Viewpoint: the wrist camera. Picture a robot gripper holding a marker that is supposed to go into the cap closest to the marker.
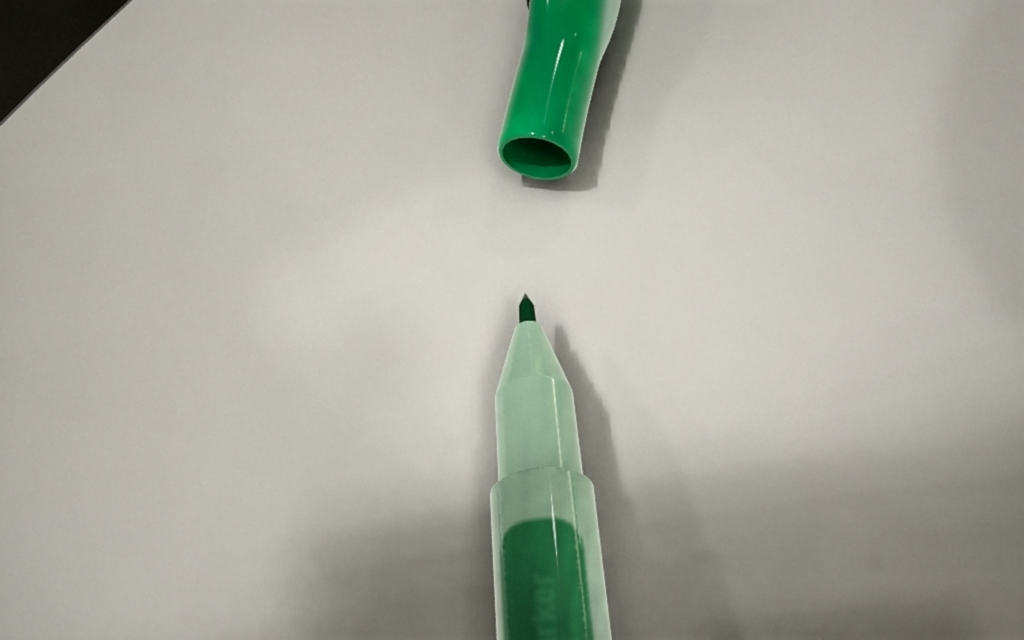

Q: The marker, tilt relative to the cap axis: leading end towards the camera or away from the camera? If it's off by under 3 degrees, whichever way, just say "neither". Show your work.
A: If it were straight, the marker would be seen about 66° from end-on
It's seen about 52° from end-on
Its rear end leans 66 - 52 = 14° towards the camera, so its leading end points away from the camera
=> Away
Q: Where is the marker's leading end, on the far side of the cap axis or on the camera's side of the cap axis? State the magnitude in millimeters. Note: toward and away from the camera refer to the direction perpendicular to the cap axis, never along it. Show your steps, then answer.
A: Leading end at (525, 292), cap at (536, 158)
Gap along the axis ≈ 20.9 mm
Pushed straight in, it lands at (557, 141)
Its miss has a component of 20.6 px towards the camera
Scale that way ≈ 4.39 px/mm
Offset = 20.6 / 4.39 = 4.7 mm
=> Camera's side, 4.7 mm
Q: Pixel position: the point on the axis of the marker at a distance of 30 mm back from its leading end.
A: (545, 539)
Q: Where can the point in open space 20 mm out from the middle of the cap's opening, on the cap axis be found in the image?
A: (506, 297)
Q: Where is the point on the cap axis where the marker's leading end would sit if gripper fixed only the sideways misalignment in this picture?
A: (504, 304)
